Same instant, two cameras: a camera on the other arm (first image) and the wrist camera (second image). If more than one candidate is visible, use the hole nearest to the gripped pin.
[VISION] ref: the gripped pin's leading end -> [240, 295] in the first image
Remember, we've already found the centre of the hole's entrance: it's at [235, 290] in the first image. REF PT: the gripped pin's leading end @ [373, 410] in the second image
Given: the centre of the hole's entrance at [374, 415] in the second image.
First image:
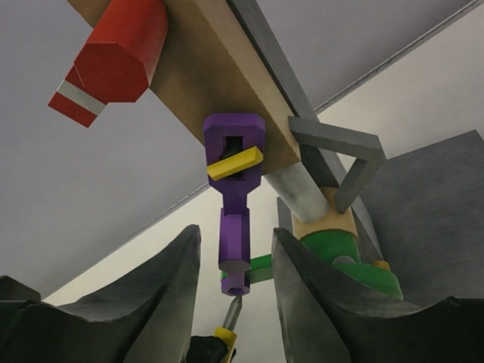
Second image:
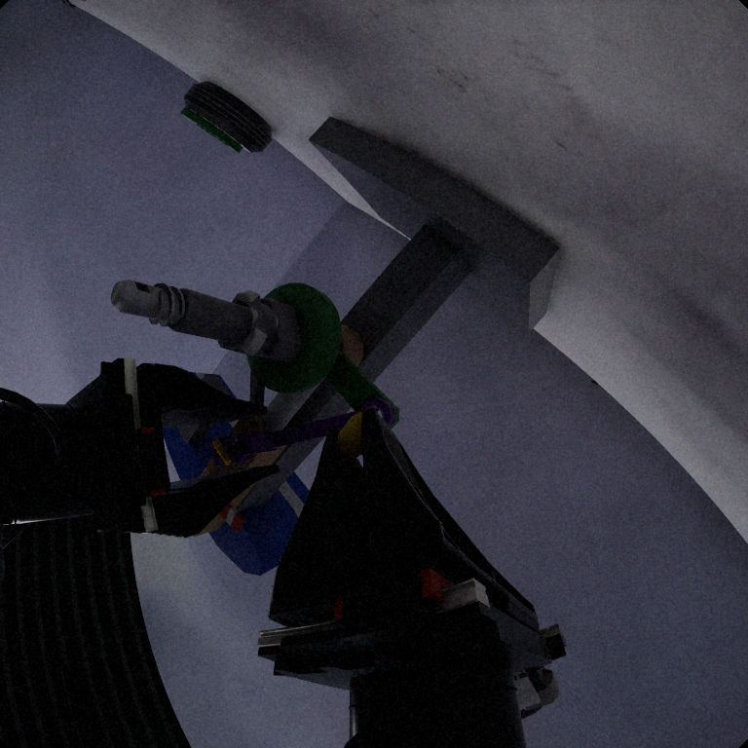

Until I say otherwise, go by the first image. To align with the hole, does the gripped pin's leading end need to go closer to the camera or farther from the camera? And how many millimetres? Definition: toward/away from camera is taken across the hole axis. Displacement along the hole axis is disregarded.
closer, 1 mm
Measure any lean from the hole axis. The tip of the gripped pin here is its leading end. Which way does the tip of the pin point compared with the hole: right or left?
Right
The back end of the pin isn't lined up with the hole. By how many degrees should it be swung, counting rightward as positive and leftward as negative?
+21°
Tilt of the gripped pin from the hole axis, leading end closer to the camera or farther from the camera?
closer
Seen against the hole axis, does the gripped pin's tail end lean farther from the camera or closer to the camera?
farther
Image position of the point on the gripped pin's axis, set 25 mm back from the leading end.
[225, 336]
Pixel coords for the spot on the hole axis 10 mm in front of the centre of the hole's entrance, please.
[235, 307]
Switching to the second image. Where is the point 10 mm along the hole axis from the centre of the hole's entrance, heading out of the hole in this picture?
[366, 415]
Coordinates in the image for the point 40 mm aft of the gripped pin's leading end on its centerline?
[354, 440]
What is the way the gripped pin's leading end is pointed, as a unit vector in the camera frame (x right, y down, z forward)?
[0.20, -0.23, 0.95]
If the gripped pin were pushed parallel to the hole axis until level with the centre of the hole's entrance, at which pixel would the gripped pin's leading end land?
[375, 410]
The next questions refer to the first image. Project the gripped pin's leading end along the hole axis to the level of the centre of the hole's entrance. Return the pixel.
[240, 291]
